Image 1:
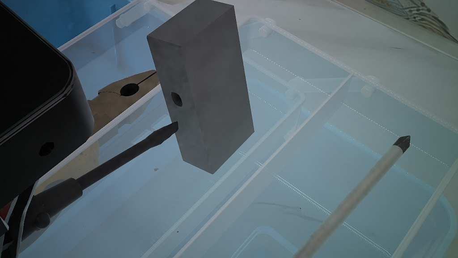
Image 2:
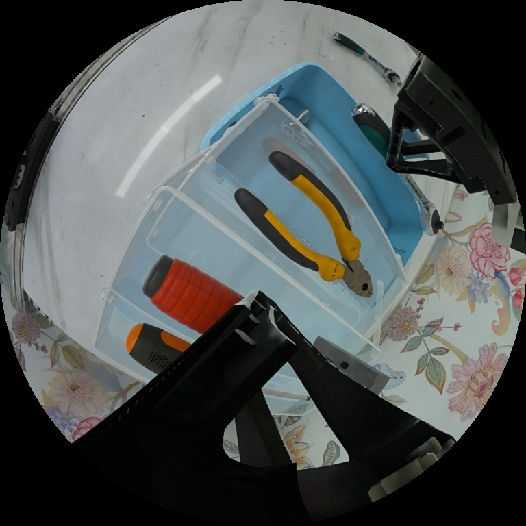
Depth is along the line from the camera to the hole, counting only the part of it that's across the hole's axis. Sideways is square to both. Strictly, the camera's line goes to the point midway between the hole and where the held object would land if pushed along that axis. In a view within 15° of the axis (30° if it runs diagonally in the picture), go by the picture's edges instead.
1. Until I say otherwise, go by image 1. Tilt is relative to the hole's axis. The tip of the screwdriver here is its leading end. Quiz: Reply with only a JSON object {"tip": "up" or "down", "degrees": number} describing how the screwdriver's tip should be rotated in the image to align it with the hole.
{"tip": "up", "degrees": 9}
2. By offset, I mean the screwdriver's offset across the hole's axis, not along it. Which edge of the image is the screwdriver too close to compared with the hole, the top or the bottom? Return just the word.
bottom
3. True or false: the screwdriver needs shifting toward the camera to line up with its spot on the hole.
True
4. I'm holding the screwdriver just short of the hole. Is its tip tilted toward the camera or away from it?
Away from the camera.
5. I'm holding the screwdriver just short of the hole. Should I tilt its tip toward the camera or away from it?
Toward the camera.
